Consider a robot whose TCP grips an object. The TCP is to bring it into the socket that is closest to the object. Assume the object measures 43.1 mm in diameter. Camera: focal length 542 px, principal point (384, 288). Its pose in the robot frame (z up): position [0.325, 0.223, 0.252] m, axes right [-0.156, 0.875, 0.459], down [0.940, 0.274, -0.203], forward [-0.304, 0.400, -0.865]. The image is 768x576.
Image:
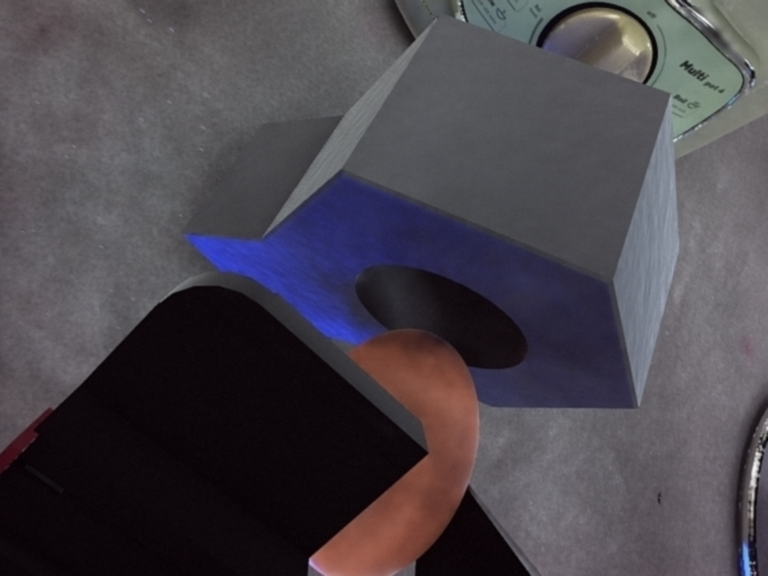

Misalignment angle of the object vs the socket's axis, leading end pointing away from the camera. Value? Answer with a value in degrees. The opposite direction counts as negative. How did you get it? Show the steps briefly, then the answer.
If it were straight, the object would be seen about 68° from end-on
It's seen about 72° from end-on
Its rear end leans 72 - 68 = 4° away from the camera, so its leading end points towards the camera
Answer: -4
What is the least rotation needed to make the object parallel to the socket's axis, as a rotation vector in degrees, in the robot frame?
[-1, -3, -2]
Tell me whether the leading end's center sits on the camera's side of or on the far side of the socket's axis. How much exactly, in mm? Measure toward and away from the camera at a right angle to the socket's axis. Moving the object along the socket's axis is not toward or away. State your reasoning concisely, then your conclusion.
Leading end at (433, 337), socket at (437, 321)
Gap along the axis ≈ 4.6 mm
Pushed straight in, it lands at (440, 322)
Its miss has a component of 0.6 px towards the camera
Scale that way ≈ 1.52 px/mm
Offset = 0.6 / 1.52 = 0.4 mm
Answer: 0.4 mm to the camera's side
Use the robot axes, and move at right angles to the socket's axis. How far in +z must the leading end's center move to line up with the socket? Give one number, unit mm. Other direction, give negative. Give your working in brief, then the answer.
Move right ≈ -0.9 mm, along [0.28, 0.86, 0.43]
Move away from the camera ≈ 0.4 mm, along [0.14, 0.41, -0.90]
z: -0.9 × 0.43 + 0.4 × -0.9 = -0.7 mm
Answer: -0.7
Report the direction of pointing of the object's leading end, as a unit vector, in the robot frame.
[-0.96, 0.29, 0.06]
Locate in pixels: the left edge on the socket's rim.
(354, 283)
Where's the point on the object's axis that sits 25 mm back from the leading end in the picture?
(393, 424)
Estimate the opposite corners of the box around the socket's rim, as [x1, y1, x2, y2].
[354, 264, 527, 369]
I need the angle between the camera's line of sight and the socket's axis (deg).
66
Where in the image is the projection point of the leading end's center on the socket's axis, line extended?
(430, 336)
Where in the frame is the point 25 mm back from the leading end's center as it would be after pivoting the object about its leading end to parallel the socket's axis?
(394, 423)
